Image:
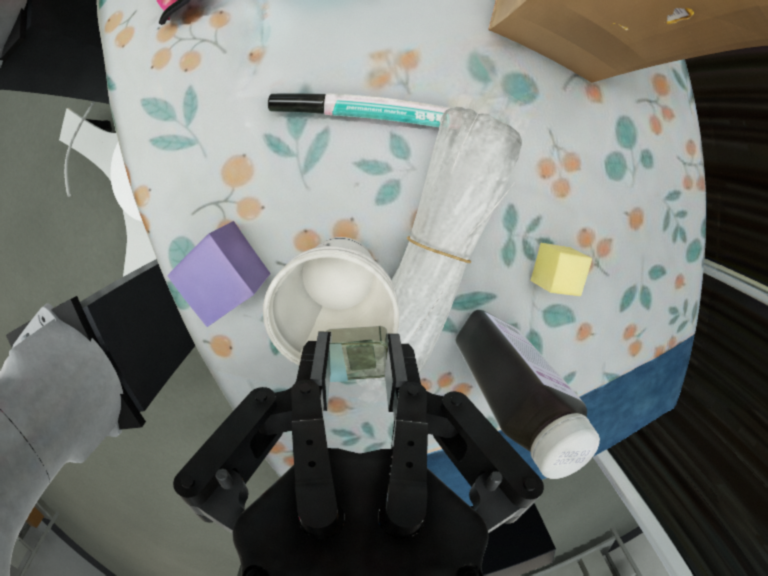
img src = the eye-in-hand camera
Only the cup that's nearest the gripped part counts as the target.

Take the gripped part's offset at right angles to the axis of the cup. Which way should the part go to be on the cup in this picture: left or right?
left

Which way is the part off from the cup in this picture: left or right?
right

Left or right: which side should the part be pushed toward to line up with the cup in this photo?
left

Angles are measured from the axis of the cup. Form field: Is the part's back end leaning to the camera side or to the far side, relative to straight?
The back end leans 10° to the far side.

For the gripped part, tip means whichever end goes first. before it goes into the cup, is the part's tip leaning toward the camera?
yes

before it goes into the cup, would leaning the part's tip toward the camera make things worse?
yes

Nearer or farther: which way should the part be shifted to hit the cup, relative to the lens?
Nearer

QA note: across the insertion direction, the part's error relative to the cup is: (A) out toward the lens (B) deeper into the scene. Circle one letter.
B
